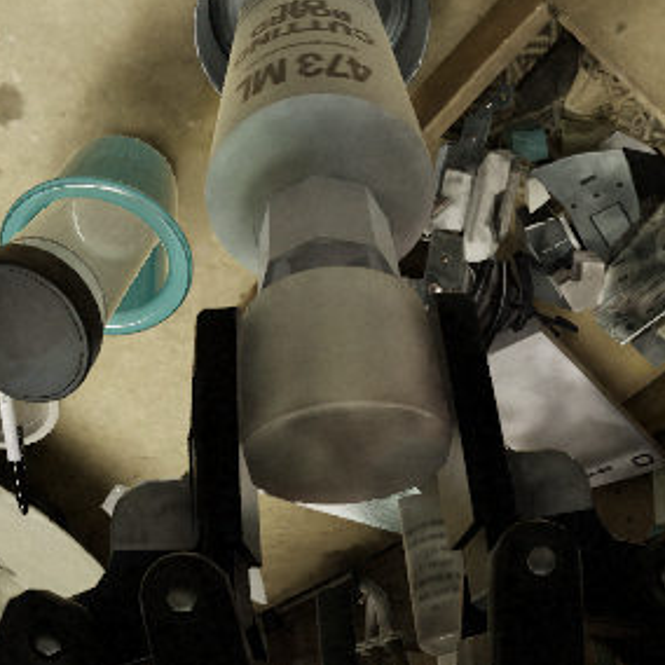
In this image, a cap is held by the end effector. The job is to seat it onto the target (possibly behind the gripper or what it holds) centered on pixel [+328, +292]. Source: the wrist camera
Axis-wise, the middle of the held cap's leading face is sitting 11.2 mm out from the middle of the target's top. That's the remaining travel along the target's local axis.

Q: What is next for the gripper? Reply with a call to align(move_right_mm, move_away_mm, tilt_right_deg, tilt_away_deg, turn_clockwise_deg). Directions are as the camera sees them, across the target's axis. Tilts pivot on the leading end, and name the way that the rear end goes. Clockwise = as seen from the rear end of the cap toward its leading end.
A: align(-0.3, 1.6, 0, -5, 0)
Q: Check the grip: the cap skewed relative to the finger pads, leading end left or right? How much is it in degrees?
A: 0.2° right
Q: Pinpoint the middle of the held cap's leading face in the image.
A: (333, 330)
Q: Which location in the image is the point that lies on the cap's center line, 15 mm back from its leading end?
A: (341, 404)
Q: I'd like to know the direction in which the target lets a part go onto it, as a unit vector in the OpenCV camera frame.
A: [-0.12, -0.68, 0.72]
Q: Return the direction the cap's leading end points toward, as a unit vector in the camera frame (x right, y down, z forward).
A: [-0.13, -0.74, 0.67]
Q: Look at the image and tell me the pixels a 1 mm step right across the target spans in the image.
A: 5.4
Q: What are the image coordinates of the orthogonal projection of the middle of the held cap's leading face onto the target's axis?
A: (332, 337)
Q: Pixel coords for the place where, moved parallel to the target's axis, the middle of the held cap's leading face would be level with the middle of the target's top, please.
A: (329, 286)
